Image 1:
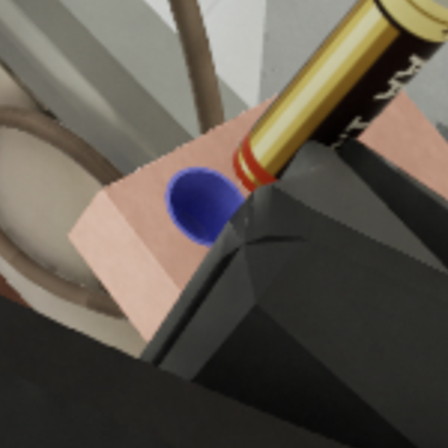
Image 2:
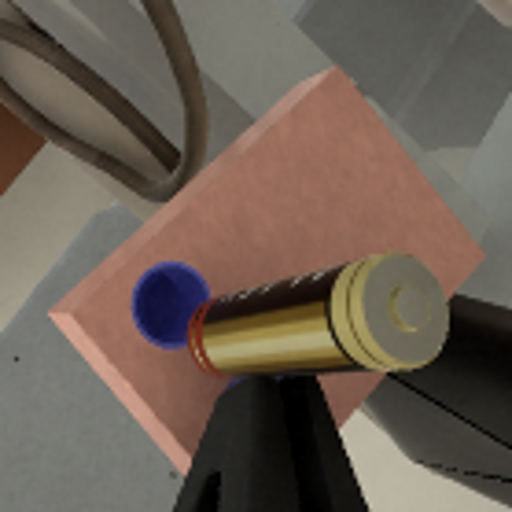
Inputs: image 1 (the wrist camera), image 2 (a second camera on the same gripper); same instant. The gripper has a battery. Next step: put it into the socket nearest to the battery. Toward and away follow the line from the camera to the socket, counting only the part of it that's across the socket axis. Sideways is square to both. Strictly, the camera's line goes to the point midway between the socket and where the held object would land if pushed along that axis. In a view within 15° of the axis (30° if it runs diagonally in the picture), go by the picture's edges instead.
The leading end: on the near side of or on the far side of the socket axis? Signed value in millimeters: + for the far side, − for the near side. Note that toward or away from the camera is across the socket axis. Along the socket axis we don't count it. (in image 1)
-4

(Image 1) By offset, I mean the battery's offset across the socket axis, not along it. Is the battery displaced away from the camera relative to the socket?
No

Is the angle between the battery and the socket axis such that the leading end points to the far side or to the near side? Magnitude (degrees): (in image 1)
7° to the near side

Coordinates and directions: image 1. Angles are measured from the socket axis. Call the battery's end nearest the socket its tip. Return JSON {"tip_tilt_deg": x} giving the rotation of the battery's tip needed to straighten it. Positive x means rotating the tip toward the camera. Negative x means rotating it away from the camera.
{"tip_tilt_deg": -7}

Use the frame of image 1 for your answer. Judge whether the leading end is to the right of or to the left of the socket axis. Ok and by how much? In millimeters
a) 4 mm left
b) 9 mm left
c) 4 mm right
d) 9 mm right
c

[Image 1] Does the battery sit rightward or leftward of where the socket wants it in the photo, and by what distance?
Rightward, 4 mm
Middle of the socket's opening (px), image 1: [207, 206]
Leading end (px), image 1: [266, 174]
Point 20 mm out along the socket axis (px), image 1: [256, 152]
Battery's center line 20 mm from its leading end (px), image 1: [330, 102]
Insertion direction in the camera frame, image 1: [-0.49, 0.58, 0.65]
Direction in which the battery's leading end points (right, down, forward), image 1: [-0.53, 0.65, 0.55]
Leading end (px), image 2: [222, 338]
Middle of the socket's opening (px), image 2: [172, 304]
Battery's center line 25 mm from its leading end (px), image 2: [300, 325]
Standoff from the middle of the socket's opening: 22 mm
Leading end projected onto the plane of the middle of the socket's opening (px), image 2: [175, 333]
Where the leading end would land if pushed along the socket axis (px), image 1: [211, 233]
